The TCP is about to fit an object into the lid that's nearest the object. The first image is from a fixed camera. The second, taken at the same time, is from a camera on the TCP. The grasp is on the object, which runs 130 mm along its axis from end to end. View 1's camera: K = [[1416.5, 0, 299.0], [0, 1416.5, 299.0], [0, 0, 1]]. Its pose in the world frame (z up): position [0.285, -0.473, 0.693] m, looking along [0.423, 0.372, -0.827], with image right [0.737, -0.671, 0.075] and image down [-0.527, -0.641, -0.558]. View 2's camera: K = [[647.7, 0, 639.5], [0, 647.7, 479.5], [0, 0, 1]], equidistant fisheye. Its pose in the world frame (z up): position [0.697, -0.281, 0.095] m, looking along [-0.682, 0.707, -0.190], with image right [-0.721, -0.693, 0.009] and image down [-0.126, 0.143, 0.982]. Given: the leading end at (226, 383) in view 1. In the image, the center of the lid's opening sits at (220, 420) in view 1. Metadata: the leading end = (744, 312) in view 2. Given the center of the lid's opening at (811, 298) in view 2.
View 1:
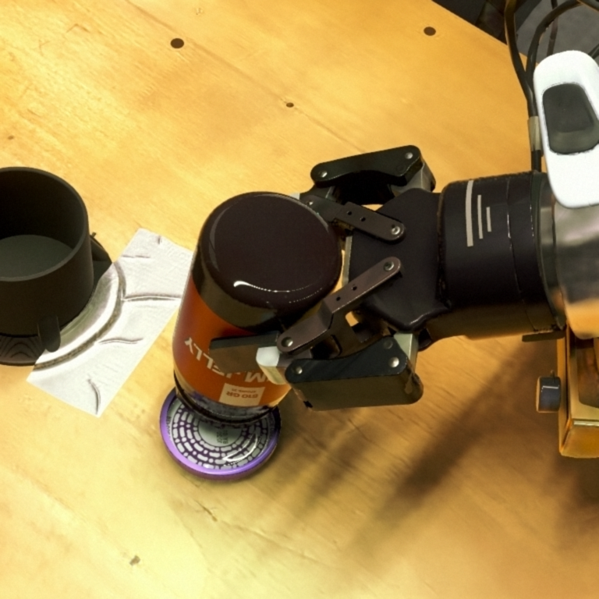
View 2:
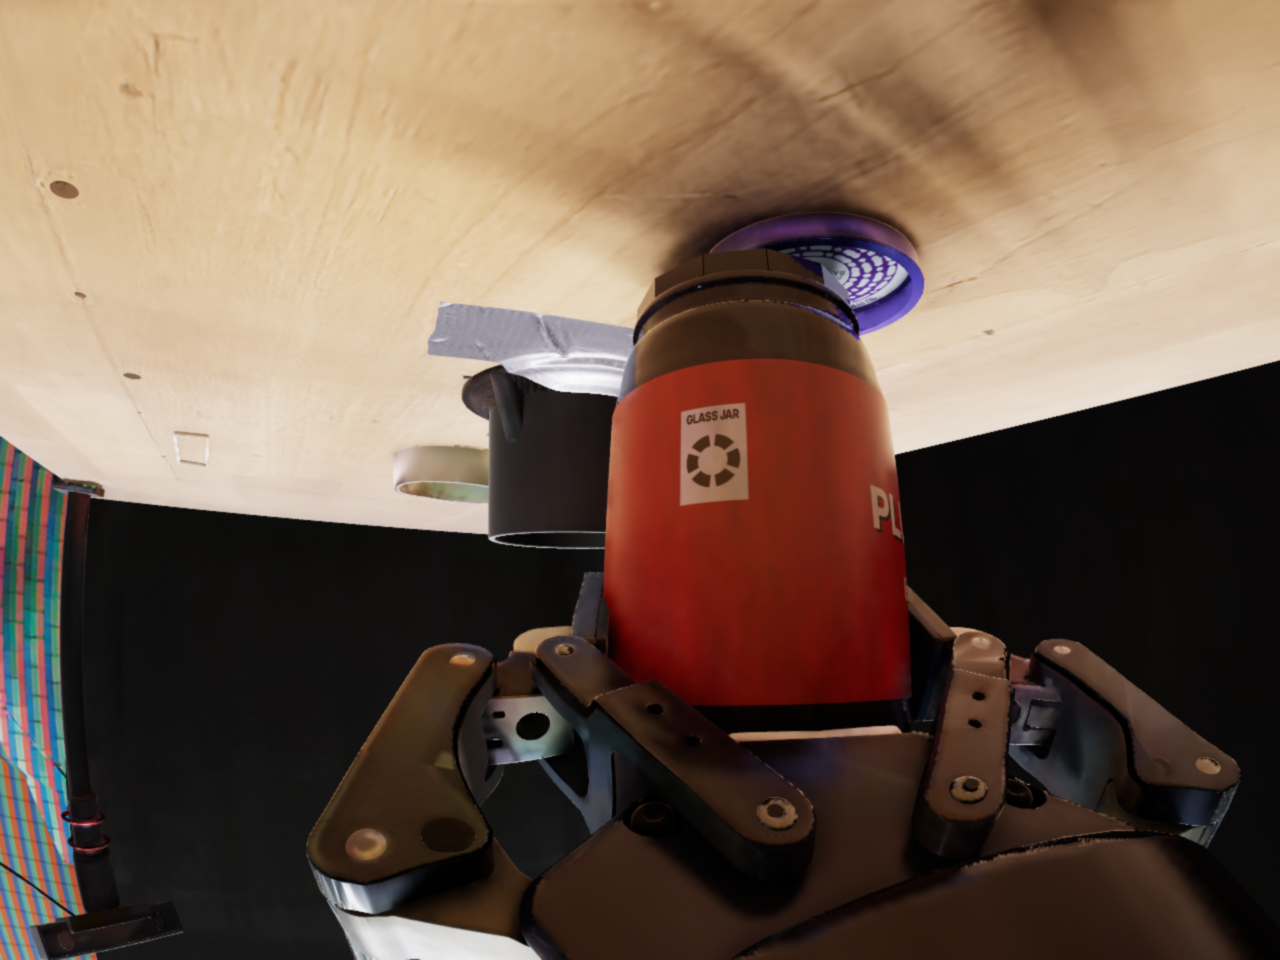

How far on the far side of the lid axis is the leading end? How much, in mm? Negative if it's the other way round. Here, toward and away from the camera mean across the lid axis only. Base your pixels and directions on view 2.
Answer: -6.2

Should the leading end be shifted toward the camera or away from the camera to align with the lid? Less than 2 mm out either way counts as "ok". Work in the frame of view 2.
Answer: Away

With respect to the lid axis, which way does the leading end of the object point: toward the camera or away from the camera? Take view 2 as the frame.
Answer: Away

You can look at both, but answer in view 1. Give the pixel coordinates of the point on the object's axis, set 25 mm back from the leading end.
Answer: (234, 359)

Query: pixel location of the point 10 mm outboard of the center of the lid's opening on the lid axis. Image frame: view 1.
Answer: (221, 411)

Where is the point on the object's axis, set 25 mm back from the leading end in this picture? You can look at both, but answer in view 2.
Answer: (748, 391)

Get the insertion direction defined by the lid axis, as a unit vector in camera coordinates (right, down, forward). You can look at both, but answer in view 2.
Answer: [-0.01, -0.98, 0.19]

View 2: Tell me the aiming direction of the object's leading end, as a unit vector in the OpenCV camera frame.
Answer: [0.03, -0.95, 0.33]

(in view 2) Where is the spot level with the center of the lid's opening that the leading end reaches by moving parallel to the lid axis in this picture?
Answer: (742, 293)

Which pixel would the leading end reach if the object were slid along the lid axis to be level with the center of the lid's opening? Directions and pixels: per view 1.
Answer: (226, 388)

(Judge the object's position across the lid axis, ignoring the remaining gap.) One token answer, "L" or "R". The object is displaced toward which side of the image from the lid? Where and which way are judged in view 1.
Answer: R

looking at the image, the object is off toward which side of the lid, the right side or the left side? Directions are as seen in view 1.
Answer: the right side
